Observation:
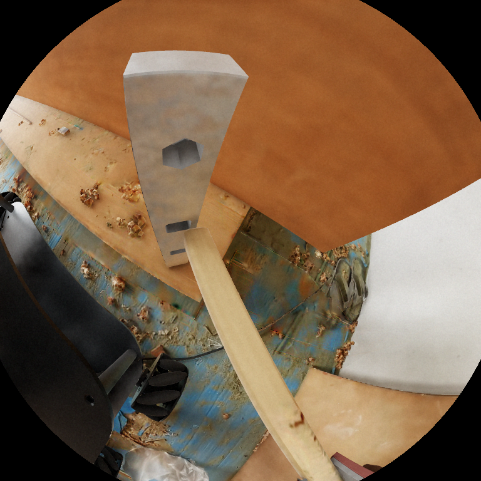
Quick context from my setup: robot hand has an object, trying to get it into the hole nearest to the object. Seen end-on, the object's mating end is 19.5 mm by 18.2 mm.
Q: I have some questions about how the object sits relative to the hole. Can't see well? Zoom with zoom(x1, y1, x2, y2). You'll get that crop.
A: zoom(110, 200, 240, 330)
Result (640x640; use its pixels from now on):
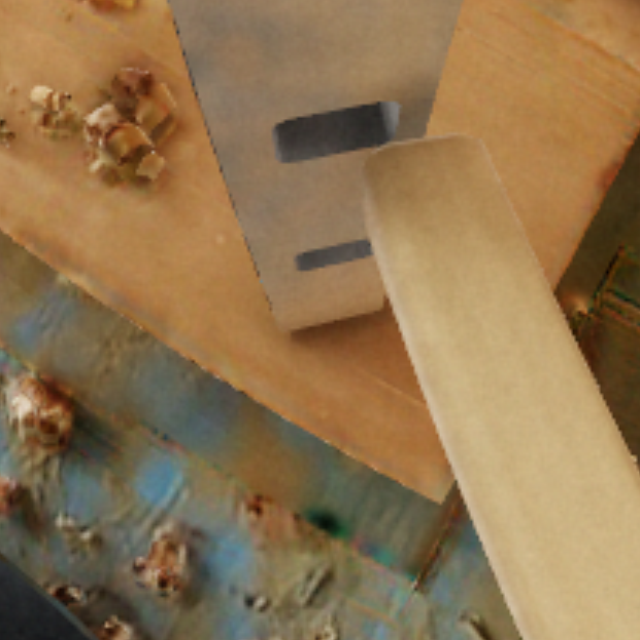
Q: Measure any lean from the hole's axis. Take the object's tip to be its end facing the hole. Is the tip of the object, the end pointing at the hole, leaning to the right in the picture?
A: No
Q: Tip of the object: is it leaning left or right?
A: Left.
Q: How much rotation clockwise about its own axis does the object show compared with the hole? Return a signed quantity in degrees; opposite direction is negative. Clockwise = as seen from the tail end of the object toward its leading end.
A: 3
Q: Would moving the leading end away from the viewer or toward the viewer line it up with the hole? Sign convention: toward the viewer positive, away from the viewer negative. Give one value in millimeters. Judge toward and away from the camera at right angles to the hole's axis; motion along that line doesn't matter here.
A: 1.7
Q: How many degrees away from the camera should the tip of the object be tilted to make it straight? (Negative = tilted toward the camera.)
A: -27°
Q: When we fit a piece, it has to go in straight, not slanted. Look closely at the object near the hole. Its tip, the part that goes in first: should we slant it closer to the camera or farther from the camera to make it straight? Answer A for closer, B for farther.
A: A
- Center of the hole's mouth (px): (336, 133)
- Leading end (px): (419, 173)
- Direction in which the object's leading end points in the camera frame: [-0.42, -0.69, 0.58]
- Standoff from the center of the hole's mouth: 9.2 mm
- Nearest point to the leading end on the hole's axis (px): (348, 187)
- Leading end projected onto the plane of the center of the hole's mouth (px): (405, 120)
